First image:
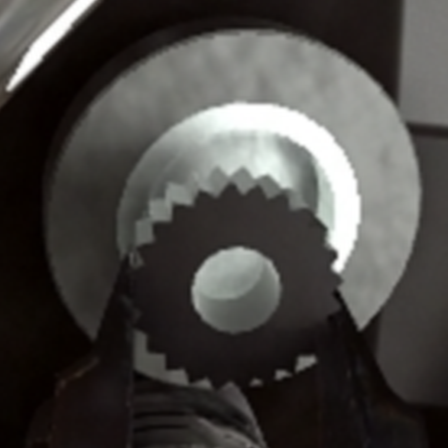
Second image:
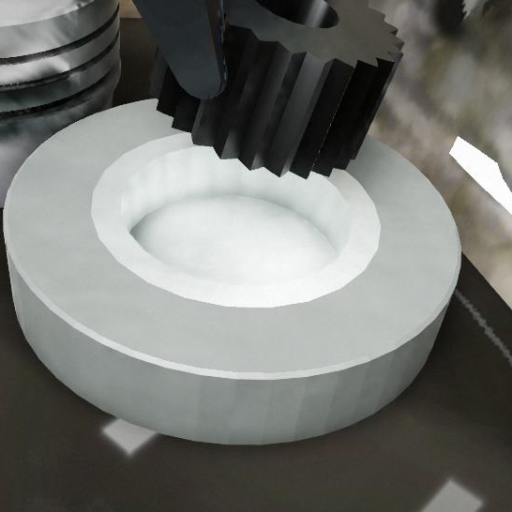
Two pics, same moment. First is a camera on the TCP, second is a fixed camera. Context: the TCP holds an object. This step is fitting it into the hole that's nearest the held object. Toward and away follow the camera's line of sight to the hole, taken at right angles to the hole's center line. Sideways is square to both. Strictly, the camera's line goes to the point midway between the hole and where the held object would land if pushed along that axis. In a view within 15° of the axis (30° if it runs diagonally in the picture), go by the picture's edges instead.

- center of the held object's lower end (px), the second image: [255, 113]
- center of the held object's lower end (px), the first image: [224, 261]
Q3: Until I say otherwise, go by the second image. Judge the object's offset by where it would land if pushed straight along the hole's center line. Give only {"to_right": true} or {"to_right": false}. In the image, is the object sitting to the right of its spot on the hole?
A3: {"to_right": true}
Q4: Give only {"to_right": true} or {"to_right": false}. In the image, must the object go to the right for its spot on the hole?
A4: {"to_right": false}
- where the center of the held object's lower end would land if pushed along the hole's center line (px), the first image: [209, 231]
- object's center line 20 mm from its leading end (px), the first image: [236, 290]
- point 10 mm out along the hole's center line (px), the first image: [252, 242]
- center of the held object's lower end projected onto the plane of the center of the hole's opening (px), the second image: [246, 187]
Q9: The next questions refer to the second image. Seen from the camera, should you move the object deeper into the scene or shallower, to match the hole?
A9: Shallower
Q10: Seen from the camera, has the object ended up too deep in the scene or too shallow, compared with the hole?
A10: Too deep
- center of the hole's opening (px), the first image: [241, 224]
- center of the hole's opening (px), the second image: [237, 208]
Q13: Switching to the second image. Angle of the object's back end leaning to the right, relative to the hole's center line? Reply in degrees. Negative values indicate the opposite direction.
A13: 12
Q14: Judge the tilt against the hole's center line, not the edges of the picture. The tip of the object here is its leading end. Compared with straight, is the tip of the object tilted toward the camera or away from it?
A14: The tip is tilted 3° toward the camera.
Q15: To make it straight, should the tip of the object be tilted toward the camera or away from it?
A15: The tip should be tilted 3° away from the camera.
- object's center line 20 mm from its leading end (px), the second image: [293, 6]
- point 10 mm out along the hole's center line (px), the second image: [243, 163]
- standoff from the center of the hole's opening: 15.9 mm
